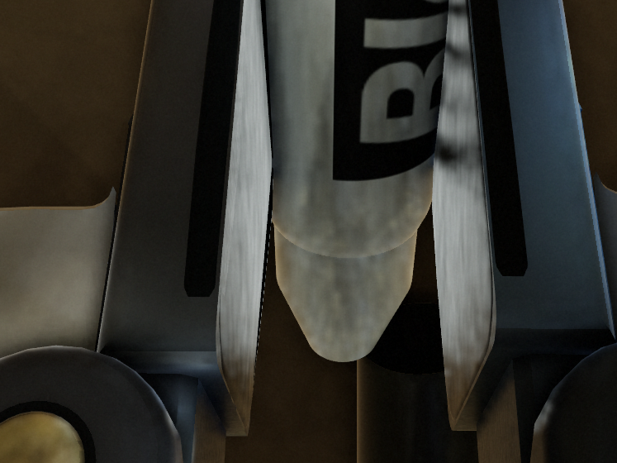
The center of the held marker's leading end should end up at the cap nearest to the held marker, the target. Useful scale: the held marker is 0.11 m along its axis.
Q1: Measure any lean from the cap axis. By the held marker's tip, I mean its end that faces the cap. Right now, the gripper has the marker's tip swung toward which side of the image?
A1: Left
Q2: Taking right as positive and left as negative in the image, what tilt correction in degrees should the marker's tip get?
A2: 6°
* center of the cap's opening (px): x=420, y=338
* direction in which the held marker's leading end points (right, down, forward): [-0.01, 0.78, 0.63]
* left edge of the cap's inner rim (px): x=359, y=342
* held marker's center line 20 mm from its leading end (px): x=346, y=196
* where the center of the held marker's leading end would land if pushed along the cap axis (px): x=345, y=366
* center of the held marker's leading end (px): x=342, y=334
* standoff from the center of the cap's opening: 4.5 mm
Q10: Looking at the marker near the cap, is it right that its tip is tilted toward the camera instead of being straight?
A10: No
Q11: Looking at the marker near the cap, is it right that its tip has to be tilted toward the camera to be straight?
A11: Yes
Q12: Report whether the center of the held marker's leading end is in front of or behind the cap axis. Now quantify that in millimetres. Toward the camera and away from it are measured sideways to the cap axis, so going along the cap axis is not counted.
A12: 4.4 mm in front
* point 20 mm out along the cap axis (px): x=410, y=187
